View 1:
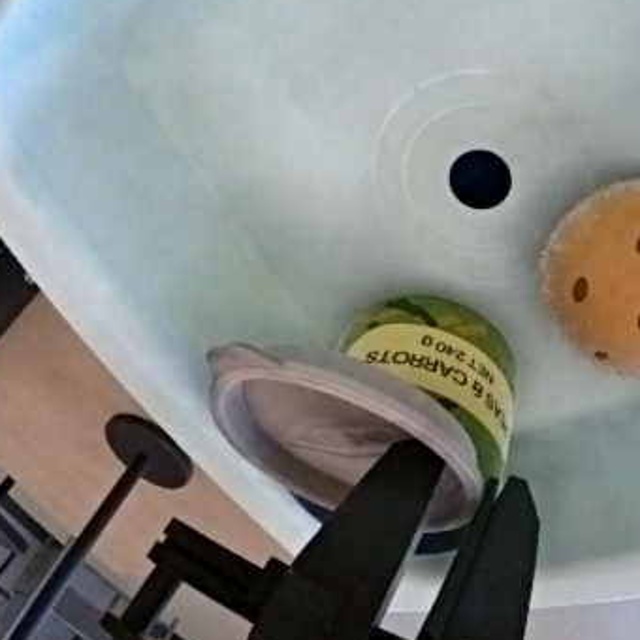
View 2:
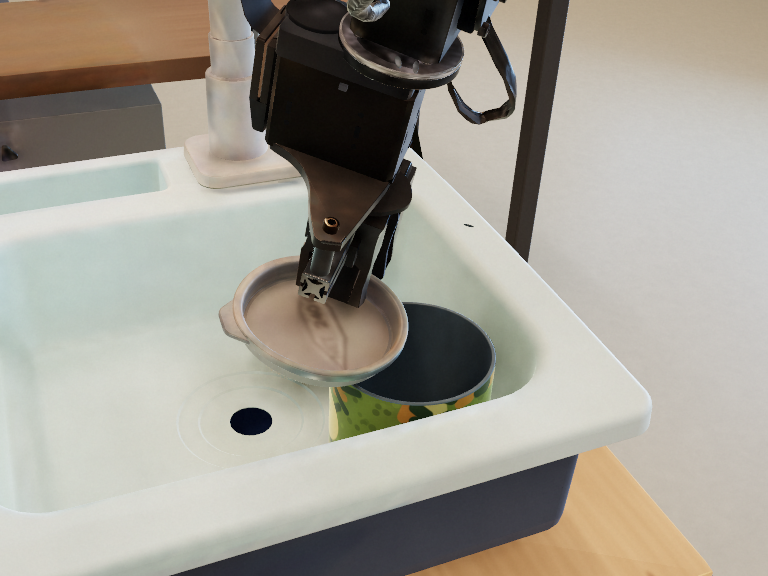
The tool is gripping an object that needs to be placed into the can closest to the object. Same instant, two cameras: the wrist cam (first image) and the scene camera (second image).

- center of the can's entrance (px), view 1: x=383, y=498
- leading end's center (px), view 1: x=352, y=430
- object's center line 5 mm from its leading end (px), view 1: x=344, y=448
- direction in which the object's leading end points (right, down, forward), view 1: [0.38, -0.72, 0.58]
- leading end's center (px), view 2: x=317, y=329
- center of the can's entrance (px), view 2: x=413, y=349
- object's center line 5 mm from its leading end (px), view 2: x=320, y=319
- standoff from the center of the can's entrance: 7.3 mm
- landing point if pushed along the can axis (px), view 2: x=317, y=344
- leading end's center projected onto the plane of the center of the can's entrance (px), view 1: x=362, y=407

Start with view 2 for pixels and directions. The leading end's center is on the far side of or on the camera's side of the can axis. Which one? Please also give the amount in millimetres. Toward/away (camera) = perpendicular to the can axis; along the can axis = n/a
far side, 0.5 mm

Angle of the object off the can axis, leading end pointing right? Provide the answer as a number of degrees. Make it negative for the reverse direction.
-10.9

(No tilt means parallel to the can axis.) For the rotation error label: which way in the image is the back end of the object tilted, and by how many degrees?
Right, 10.9°

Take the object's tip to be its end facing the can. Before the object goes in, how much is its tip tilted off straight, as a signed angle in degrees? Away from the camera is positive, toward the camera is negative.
+6.4°

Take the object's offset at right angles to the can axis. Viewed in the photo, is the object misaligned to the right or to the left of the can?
Left

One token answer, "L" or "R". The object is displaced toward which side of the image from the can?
L
